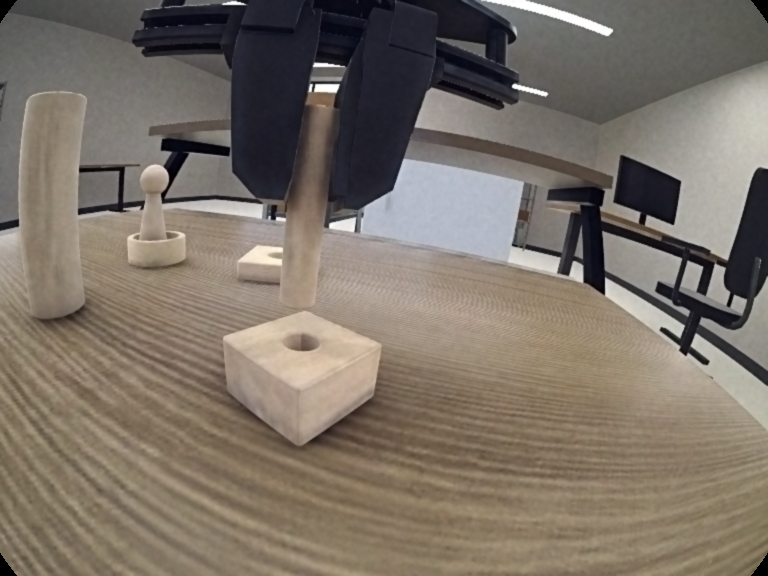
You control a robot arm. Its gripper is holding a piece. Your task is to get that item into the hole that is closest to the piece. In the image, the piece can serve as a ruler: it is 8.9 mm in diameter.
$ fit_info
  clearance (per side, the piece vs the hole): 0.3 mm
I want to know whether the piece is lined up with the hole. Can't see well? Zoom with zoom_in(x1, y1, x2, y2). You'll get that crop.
zoom_in(210, 160, 430, 380)
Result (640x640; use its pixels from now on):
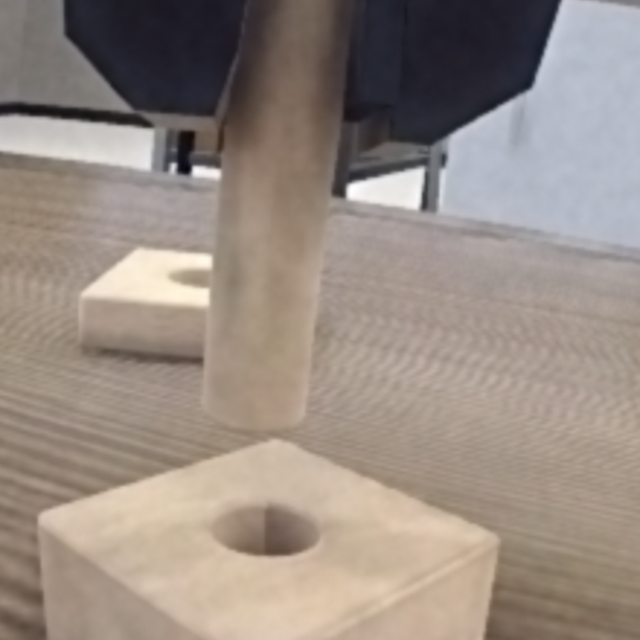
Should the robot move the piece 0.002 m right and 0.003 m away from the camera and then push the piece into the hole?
Not yet. That move goes the wrong way. Swing the piece's rear end 5 degrees away from the camera, pivoting on its bottom. Move the piece 0.002 m right and 0.003 m toward the camera. Then guide it straight in.
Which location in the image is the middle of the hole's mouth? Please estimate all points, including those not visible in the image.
(265, 525)
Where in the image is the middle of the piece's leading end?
(253, 413)
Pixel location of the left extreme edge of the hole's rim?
(209, 521)
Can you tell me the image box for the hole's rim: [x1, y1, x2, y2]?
[209, 499, 321, 553]
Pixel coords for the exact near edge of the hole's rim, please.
(265, 553)
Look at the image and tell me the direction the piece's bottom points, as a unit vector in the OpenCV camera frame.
[-0.18, 0.91, 0.37]
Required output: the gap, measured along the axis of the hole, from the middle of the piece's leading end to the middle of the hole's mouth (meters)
0.009 m
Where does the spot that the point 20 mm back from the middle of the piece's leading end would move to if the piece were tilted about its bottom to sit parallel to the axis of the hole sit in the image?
(272, 181)
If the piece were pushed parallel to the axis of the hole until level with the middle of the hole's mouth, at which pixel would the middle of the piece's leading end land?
(248, 507)
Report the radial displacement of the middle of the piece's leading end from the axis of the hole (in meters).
0.003 m
